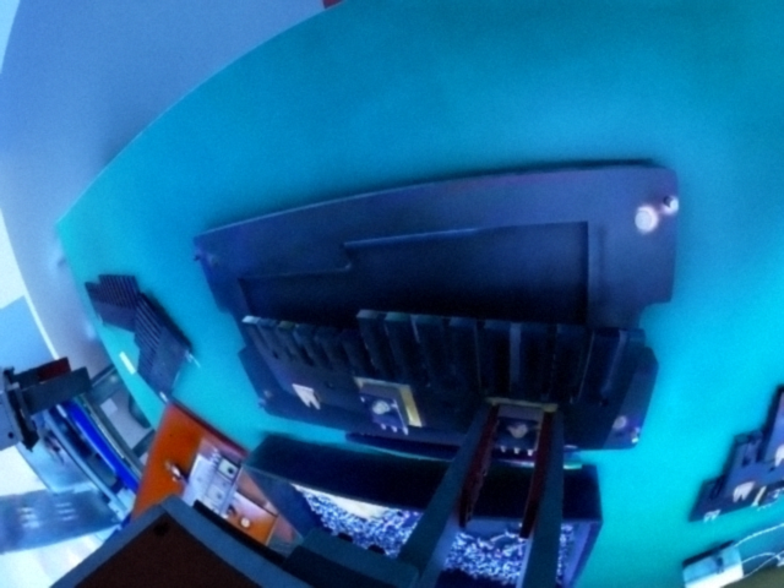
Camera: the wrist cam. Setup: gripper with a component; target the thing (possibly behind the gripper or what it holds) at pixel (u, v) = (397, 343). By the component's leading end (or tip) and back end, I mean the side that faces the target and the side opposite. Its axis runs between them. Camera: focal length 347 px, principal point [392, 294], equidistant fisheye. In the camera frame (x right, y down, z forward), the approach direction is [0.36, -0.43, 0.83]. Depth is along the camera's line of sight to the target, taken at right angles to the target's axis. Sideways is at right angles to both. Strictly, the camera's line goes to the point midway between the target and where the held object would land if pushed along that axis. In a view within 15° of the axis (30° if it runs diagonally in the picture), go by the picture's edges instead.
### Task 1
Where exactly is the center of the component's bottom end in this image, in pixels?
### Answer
[411, 377]
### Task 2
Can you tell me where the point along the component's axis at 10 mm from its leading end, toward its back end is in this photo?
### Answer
[402, 398]
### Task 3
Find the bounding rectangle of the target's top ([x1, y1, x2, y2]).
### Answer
[191, 166, 678, 449]
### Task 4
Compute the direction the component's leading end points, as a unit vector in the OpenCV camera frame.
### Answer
[0.38, -0.59, 0.71]
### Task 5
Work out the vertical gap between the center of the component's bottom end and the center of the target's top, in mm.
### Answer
13.4 mm
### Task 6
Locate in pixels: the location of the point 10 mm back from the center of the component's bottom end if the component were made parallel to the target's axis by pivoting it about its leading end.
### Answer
[402, 394]
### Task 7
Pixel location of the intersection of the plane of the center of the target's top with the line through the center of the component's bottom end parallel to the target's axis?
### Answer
[421, 357]
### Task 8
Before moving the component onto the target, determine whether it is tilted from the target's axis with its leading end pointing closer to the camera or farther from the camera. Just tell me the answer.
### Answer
closer
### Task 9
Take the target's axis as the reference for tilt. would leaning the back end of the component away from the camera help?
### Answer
no
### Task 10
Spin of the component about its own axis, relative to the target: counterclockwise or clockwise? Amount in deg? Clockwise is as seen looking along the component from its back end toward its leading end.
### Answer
clockwise, 3 deg
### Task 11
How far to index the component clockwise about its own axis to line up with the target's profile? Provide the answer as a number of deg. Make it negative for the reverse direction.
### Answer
-3
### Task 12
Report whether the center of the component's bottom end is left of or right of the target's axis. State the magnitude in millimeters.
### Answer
right, 11.5 mm
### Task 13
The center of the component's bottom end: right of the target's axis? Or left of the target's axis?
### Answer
right
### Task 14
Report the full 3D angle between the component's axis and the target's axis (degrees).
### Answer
12 deg
